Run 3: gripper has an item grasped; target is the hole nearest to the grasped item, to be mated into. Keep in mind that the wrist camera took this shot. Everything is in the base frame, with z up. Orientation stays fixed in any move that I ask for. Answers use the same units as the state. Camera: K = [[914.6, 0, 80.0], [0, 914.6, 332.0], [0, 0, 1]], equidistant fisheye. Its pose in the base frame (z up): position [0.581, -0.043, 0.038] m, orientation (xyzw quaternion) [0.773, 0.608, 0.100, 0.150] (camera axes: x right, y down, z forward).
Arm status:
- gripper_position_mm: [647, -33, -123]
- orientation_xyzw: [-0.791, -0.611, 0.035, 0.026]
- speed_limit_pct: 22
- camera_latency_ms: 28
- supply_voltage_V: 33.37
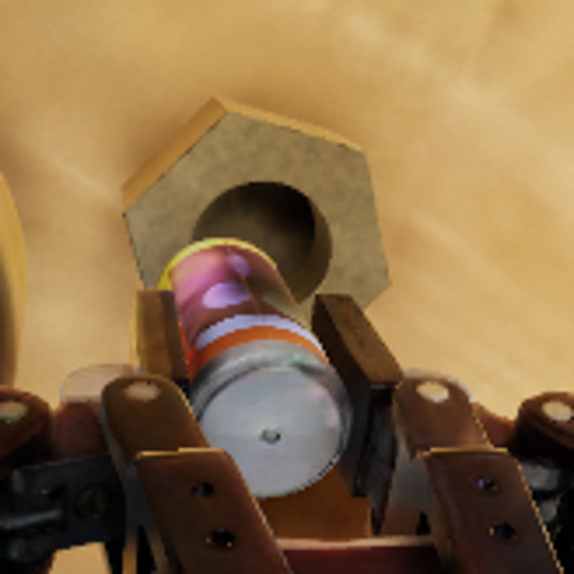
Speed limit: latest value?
22%

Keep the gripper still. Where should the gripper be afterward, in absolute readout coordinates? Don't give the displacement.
[647, -33, -123]

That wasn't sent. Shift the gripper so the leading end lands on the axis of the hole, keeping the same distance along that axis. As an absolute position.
[640, -22, -123]
